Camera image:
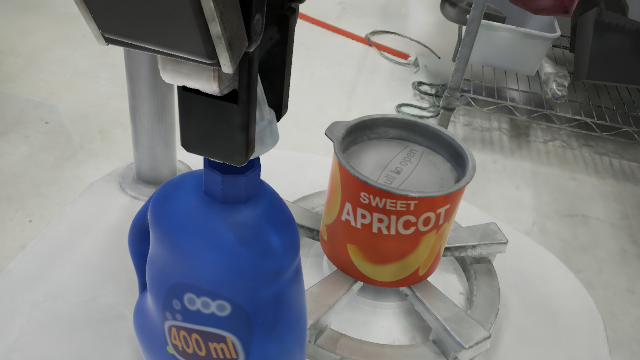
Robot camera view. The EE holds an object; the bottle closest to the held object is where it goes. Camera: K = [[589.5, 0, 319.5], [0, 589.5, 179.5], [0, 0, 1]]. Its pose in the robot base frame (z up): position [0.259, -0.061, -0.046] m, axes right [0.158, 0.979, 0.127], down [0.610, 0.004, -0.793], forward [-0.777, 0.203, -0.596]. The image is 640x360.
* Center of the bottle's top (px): [232, 159]
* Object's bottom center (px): [242, 144]
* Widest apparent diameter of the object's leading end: 77 px
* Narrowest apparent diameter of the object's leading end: 33 px
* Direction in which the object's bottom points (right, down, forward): [0.15, 0.85, 0.50]
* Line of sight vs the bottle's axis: 54 degrees
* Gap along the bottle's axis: 6 mm
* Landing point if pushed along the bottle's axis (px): [241, 160]
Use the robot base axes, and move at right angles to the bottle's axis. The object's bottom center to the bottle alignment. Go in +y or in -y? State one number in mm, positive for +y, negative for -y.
-3
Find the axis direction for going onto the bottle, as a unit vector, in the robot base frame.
[0.00, 0.00, -1.00]
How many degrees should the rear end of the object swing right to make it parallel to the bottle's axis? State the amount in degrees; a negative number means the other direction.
15
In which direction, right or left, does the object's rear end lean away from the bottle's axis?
Left
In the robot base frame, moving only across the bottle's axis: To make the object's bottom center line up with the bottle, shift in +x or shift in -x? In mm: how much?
0 mm
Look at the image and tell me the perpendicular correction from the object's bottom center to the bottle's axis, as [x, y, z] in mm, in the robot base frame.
[-0.1, -2.8, 0.0]
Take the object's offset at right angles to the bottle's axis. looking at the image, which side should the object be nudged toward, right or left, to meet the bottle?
left
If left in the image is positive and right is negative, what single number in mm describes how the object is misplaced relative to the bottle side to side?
-3 mm
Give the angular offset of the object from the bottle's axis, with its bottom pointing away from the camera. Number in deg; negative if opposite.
-8
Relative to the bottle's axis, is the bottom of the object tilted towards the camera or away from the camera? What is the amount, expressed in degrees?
Towards, 8 degrees
